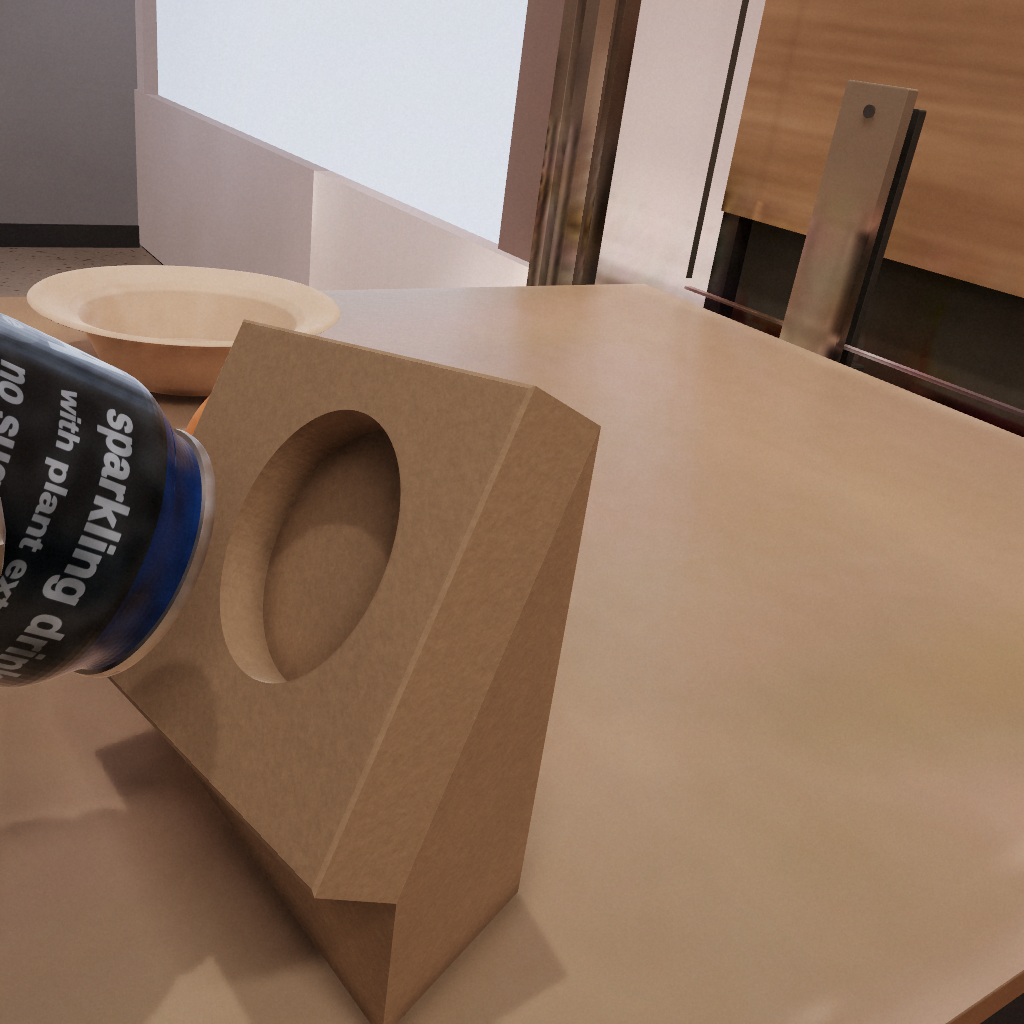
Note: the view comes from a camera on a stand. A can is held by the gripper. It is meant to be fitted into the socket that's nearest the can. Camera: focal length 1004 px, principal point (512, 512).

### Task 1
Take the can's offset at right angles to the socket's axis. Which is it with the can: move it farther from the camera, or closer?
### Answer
Move it closer to the camera, 22.8 mm.

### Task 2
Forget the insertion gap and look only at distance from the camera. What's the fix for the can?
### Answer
Move it toward the camera.

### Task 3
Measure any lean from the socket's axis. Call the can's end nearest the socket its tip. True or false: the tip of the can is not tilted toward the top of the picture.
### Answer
True

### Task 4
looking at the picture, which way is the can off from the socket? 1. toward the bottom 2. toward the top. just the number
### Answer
1

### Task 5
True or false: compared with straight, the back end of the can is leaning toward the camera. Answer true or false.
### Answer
true
